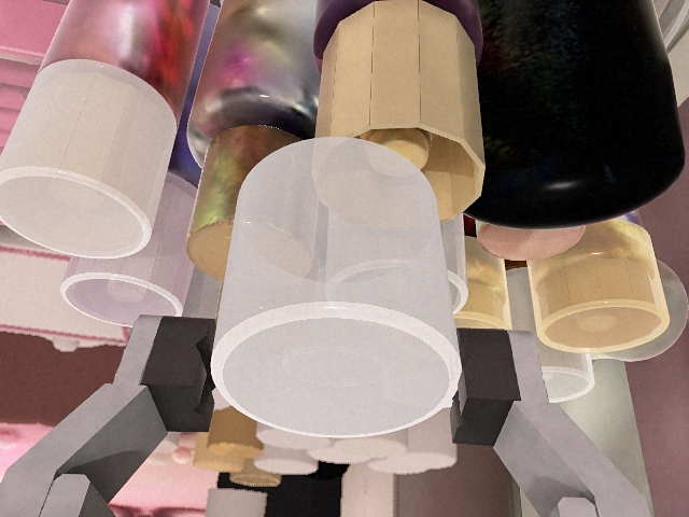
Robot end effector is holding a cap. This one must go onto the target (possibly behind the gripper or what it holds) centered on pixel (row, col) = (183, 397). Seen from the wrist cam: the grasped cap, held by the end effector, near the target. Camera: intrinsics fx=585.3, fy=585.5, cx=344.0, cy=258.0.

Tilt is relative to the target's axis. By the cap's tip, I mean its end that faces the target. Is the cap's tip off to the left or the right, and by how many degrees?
The left, 2.4°

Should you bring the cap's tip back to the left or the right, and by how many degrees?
The right, 2.4°

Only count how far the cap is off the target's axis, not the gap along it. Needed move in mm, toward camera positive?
2 mm

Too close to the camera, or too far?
Too far.

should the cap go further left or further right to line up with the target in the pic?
further right

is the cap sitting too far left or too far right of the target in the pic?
too far left

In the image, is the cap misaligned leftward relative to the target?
Yes

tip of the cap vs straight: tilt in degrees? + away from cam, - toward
+11.0°
